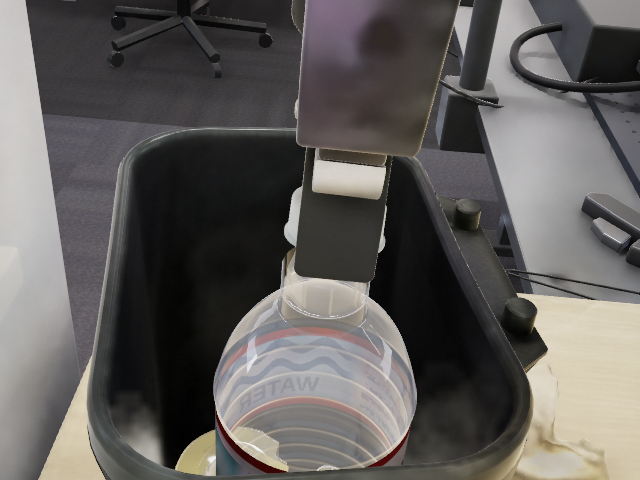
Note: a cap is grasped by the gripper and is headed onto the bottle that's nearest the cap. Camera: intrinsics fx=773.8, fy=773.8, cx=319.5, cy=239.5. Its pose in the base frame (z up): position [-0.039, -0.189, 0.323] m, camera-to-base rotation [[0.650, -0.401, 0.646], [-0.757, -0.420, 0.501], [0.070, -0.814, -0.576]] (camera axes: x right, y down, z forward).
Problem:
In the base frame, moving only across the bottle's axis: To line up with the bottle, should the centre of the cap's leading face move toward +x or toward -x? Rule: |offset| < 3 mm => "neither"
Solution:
-x
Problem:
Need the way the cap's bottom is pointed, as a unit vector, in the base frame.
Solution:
[-0.18, -0.09, -0.98]
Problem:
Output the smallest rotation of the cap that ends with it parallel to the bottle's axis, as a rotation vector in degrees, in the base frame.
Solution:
[5, -11, 0]
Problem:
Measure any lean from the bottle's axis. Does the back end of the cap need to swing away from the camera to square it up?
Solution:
No
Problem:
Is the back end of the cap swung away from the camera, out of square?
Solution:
Yes
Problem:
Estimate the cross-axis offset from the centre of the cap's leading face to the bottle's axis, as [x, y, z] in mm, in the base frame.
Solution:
[-8.1, -4.4, 0.0]
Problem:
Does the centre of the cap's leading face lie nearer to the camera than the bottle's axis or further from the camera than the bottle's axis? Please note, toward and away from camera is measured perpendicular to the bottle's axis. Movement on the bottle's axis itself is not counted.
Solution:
Further
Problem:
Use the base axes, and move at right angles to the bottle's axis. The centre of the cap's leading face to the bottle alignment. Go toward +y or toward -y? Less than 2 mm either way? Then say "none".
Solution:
-y
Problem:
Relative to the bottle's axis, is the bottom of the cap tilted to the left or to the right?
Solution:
Left
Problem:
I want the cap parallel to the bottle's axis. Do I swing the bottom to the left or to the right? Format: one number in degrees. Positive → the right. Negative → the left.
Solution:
2
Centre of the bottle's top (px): (326, 266)
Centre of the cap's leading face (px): (334, 237)
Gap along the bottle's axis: 3.5 mm
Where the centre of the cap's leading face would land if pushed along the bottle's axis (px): (333, 247)
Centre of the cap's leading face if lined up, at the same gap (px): (327, 255)
